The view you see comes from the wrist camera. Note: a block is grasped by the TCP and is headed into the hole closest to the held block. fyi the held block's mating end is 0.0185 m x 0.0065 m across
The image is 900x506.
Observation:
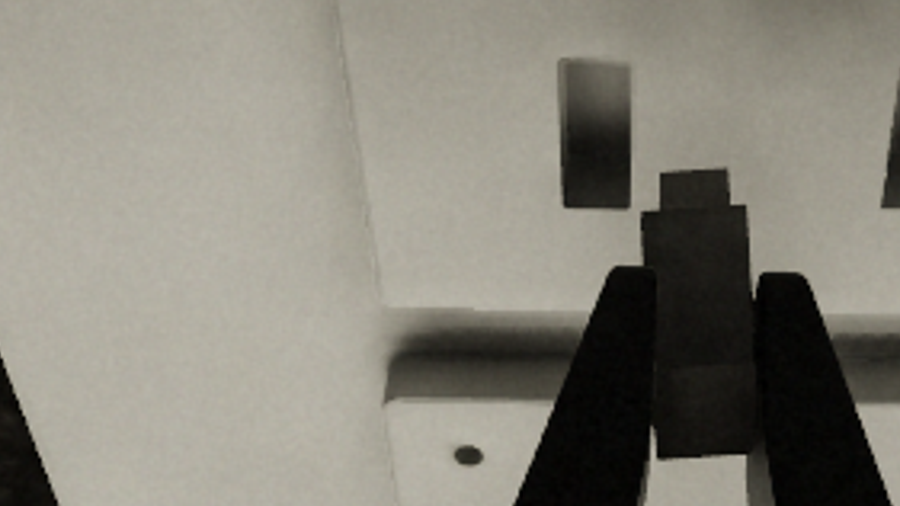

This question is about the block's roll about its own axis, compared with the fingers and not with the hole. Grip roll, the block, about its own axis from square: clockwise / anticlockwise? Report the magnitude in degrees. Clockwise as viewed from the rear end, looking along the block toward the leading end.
Anticlockwise, 7°
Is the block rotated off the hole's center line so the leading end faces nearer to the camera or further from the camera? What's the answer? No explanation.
Further
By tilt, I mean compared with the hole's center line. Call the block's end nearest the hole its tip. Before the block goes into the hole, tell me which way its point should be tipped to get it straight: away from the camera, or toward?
Toward
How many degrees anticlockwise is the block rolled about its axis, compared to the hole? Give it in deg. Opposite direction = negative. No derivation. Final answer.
6
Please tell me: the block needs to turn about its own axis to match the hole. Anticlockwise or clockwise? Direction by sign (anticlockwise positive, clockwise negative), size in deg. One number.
-6
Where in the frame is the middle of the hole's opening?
(595, 137)
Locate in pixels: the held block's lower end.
(700, 252)
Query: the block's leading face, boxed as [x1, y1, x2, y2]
[659, 167, 739, 331]
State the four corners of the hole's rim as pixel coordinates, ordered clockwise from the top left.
(557, 58), (630, 60), (630, 210), (562, 208)
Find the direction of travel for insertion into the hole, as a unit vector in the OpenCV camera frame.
[-0.05, -0.68, 0.74]
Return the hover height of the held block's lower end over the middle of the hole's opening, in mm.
19.6 mm
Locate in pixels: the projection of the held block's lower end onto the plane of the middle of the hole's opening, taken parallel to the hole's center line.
(698, 137)
